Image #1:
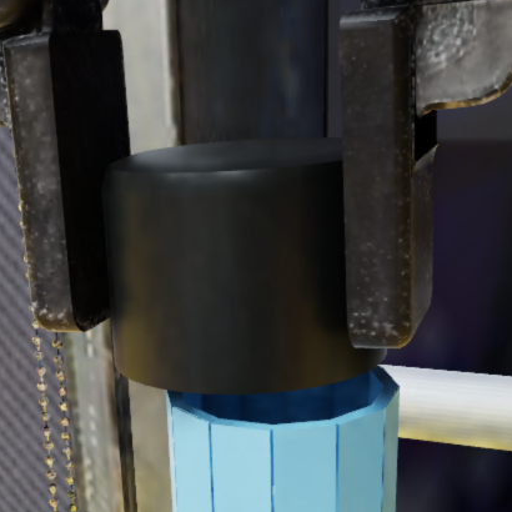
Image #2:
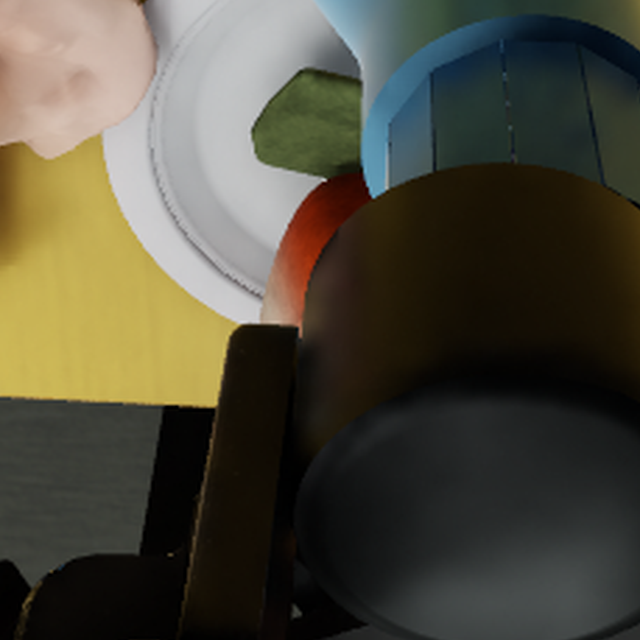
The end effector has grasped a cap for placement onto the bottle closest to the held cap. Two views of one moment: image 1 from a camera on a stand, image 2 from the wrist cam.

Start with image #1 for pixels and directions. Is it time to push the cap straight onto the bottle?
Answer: No. Tilt the cap's back end 3° closer to the camera, pivoting on its leading end. Move the cap 4 mm right and 3 mm closer to the camera. Then guide it straight on.
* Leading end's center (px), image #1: [248, 354]
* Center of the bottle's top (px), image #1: [280, 385]
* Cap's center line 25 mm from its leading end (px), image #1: [241, 171]
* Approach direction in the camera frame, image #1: [0.07, 0.92, 0.39]
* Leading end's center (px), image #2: [493, 318]
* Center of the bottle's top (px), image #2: [538, 305]
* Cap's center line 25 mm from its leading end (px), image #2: [499, 507]
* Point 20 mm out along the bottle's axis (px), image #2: [555, 453]
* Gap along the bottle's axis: 4 mm
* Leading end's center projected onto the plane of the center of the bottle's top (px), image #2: [491, 294]
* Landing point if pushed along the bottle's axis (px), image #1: [249, 379]
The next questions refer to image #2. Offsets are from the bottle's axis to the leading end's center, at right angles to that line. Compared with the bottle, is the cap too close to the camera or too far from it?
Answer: Too close
